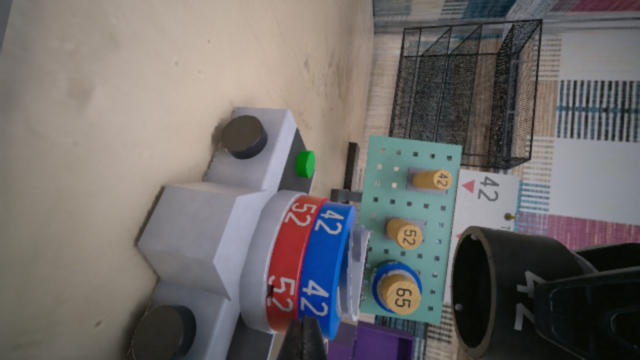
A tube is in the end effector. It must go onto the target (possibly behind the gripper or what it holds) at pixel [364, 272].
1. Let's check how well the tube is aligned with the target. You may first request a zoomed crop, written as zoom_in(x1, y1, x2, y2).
zoom_in(310, 90, 580, 360)
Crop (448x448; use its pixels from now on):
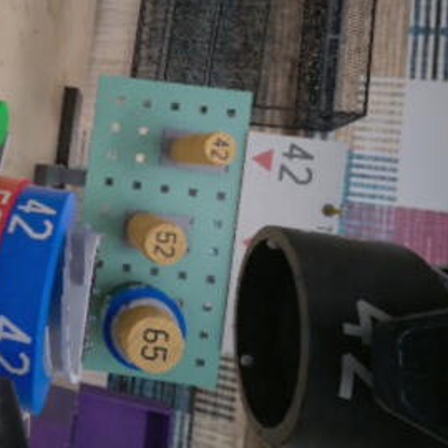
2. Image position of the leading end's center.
(261, 326)
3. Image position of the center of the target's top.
(90, 302)
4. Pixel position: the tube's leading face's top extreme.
(262, 225)
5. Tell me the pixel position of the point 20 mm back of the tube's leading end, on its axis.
(355, 344)
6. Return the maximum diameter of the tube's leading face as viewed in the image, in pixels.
221 px
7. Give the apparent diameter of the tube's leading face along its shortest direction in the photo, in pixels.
75 px
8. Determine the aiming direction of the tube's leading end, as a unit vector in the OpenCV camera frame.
[-0.97, -0.12, 0.23]
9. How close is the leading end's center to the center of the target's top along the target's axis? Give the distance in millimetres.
41.9 mm
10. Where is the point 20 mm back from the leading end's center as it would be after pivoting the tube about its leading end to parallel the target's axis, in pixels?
(355, 345)
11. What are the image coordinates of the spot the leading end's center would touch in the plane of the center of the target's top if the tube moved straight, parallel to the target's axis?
(91, 291)
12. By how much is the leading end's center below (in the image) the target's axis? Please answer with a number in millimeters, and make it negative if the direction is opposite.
-2.8
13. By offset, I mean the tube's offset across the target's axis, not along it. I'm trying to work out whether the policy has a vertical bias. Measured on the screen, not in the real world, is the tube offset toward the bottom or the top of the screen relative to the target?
Top
